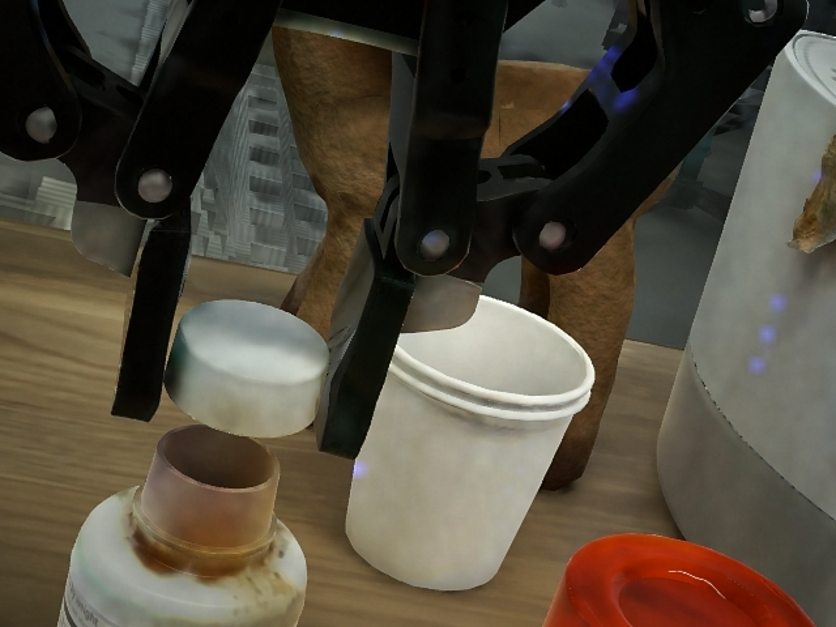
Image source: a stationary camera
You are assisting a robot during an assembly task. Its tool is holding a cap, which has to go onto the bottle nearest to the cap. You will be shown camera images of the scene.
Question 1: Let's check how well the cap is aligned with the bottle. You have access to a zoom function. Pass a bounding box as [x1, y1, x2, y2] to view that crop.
[90, 310, 340, 560]
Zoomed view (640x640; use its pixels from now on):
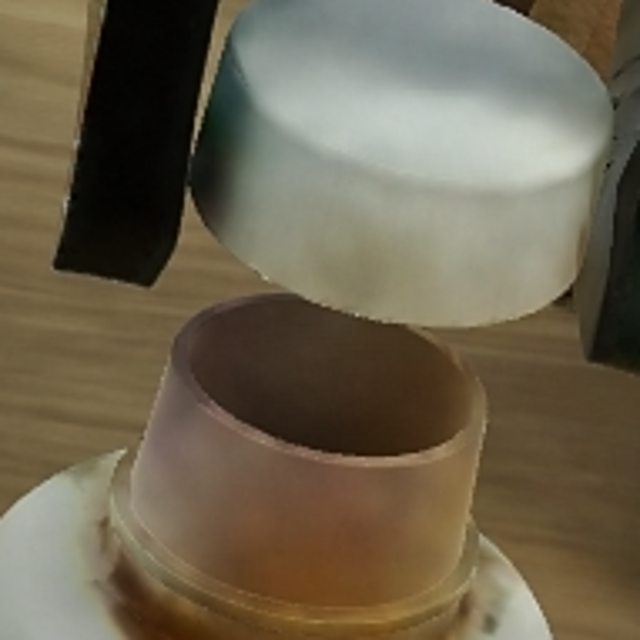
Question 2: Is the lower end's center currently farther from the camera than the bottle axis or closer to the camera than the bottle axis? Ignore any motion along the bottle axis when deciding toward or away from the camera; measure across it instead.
closer
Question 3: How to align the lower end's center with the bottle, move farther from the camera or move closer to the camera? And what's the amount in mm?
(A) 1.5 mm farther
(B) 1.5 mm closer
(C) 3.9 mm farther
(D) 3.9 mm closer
A
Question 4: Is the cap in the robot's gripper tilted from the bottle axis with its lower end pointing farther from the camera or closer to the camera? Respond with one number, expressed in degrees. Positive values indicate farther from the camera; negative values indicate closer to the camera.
+3
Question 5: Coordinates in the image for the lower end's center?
[385, 217]
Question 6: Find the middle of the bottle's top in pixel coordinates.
[332, 375]
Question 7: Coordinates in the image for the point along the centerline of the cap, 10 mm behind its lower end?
[418, 91]
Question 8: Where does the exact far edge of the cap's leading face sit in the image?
[409, 121]
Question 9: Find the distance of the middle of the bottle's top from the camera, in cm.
28.5 cm
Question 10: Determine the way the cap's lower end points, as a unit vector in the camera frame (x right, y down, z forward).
[-0.27, 0.86, 0.44]
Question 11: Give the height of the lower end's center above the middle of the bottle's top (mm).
13.8 mm
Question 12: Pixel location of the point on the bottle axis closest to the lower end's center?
[375, 204]
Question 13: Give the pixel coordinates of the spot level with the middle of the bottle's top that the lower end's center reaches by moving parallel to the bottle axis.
[342, 389]
